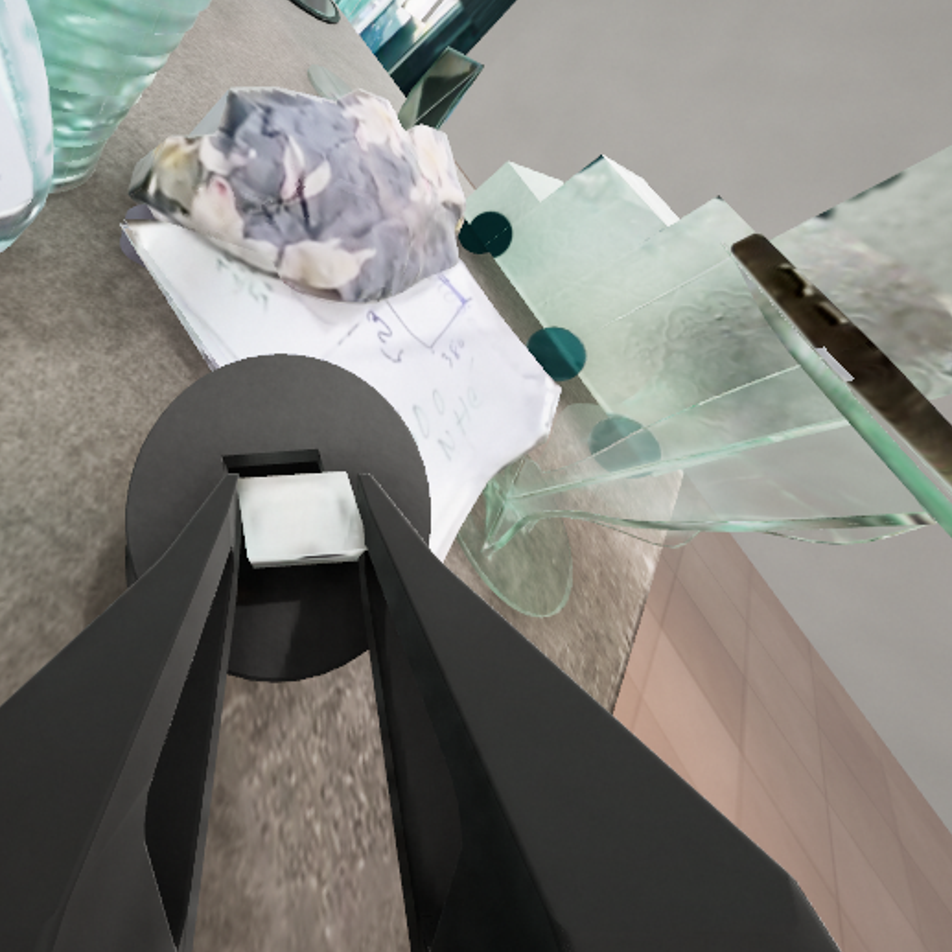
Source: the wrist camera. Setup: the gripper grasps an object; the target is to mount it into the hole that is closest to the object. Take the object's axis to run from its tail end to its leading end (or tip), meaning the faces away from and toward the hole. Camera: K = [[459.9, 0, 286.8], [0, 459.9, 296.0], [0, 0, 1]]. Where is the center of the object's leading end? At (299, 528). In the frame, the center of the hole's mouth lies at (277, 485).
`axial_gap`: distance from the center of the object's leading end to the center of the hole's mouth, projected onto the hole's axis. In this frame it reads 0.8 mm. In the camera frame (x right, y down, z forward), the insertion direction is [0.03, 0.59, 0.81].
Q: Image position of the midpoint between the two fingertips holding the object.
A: (298, 493)
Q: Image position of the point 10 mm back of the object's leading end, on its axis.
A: (300, 519)
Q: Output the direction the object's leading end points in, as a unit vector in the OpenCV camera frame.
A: [0.01, 0.60, 0.80]
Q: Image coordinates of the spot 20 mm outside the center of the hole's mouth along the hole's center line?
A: (272, 462)
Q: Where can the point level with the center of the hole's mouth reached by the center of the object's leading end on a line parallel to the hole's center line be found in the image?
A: (299, 528)
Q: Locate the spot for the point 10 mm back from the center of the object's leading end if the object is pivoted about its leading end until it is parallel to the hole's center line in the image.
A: (299, 520)
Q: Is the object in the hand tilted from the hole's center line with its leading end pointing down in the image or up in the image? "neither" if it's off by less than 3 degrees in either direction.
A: neither
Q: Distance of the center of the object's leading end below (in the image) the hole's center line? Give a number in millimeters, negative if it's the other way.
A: 9.9
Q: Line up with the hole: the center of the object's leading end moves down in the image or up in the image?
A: Up
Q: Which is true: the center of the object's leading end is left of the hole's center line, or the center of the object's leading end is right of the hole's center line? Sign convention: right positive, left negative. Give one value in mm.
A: 5.6
